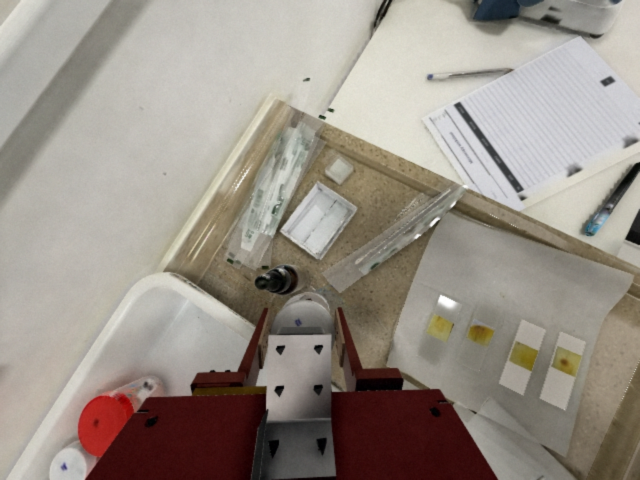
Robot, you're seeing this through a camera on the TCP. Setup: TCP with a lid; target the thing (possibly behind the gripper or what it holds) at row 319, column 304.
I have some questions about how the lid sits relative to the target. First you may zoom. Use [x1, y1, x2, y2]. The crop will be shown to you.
[250, 260, 380, 390]
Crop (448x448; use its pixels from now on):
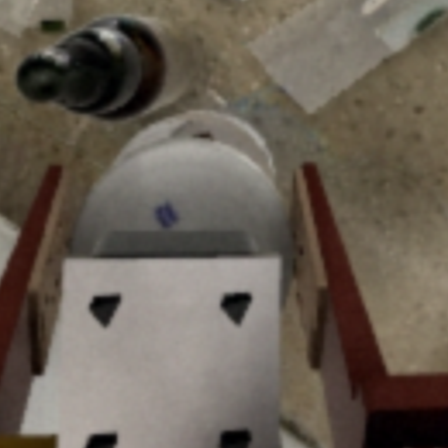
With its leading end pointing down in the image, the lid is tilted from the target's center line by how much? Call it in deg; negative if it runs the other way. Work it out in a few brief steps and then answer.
Leading end at (182, 247)
10 mm back along its center line: (182, 260)
If it were straight, that would be at (174, 259)
The difference has a component of 0.9 px down in the image
At about 4.49 px/mm, that's 0.9 / 4.49 = 0.2 mm
Its rear end leans asin(0.2 / 10) = 1° that way, so its leading end points up in the image
Answer: -1
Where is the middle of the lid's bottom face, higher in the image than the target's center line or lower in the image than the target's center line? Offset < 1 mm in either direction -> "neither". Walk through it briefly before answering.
Leading end at (182, 247), target at (186, 205)
Gap along the axis ≈ 29.8 mm
Pushed straight on, it lands at (202, 218)
Its miss has a component of 13.0 px down in the image
Scale that way ≈ 3.61 px/mm
Offset = 13.0 / 3.61 = 3.6 mm
Answer: Lower
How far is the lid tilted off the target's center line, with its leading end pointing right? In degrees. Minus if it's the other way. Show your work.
Leading end at (182, 247)
10 mm back along its center line: (182, 260)
If it were straight, that would be at (174, 259)
The difference has a component of 7.2 px right
At about 4.19 px/mm, that's 7.2 / 4.19 = 1.7 mm
Its rear end leans asin(1.7 / 10) = 10° that way, so its leading end points left
Answer: -10
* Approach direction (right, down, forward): [0.11, 0.15, 0.98]
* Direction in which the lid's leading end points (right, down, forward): [-0.06, 0.12, 0.99]
